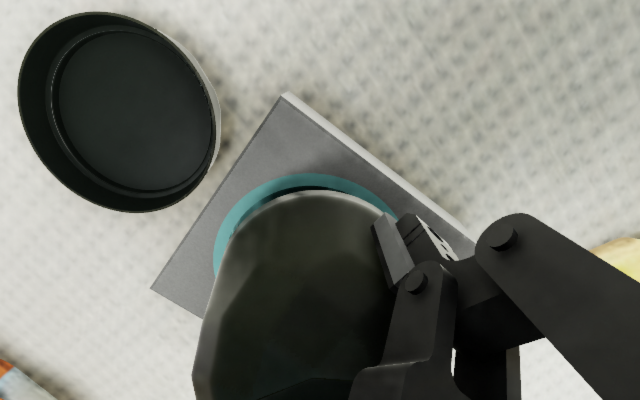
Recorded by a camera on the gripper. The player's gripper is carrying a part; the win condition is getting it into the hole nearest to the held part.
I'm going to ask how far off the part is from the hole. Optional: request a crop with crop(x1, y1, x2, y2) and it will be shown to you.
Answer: crop(150, 10, 540, 400)
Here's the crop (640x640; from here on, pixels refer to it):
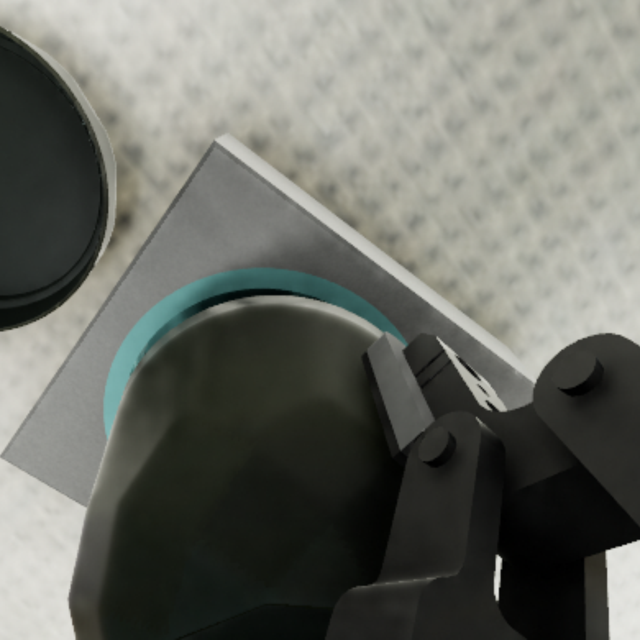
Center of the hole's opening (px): [265, 425]
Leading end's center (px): [274, 438]
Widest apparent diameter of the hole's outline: 287 px
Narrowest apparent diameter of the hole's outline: 250 px
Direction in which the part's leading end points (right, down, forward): [-0.04, -0.41, 0.91]
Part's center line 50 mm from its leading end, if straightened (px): [264, 606]
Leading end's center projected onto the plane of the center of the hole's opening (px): [276, 410]
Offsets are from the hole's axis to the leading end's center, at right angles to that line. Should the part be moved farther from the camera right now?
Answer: Yes
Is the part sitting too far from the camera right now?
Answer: No
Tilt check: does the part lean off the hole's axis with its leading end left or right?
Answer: Left
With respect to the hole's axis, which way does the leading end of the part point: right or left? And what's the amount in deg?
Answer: Left, 4.1 deg
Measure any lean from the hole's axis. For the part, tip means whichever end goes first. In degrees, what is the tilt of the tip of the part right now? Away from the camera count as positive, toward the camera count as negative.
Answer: -3.6°
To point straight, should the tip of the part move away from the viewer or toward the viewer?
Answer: away
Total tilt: 5.4 deg
